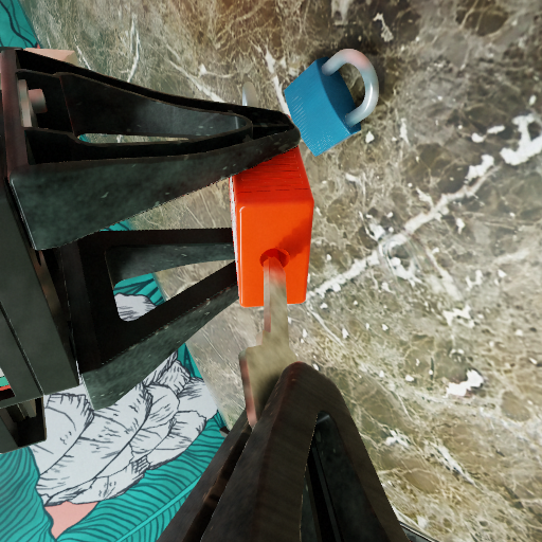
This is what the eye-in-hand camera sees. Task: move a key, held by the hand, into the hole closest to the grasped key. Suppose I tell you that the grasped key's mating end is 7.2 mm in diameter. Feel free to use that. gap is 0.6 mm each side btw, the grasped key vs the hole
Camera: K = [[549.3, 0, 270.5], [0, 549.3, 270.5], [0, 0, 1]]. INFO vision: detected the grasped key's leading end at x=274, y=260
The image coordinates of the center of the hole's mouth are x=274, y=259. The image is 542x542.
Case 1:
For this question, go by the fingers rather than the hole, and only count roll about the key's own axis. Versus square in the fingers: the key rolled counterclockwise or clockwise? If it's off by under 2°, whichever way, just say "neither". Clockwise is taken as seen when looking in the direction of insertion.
clockwise
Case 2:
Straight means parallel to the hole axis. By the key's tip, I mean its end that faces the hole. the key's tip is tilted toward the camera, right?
no
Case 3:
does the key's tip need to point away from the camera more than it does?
no
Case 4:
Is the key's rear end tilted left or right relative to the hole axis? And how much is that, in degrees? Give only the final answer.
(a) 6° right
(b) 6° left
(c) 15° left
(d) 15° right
b
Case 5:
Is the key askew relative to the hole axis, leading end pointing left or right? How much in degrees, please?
right, 6°
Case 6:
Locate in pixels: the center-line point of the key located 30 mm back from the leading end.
x=276, y=346
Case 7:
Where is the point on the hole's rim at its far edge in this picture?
x=276, y=270
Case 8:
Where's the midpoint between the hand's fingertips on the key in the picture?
x=299, y=381
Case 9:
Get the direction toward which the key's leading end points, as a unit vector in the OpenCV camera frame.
[-0.01, -0.68, 0.73]
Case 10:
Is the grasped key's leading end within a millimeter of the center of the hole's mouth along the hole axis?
yes
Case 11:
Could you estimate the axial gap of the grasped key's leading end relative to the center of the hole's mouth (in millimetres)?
0.7 mm
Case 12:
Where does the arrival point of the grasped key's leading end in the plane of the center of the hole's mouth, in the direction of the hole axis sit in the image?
x=274, y=259
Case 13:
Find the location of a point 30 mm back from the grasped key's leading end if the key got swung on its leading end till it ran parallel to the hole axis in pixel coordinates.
x=289, y=346
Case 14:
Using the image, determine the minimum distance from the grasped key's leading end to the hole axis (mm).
0.2 mm
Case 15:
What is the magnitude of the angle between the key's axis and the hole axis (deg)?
6°
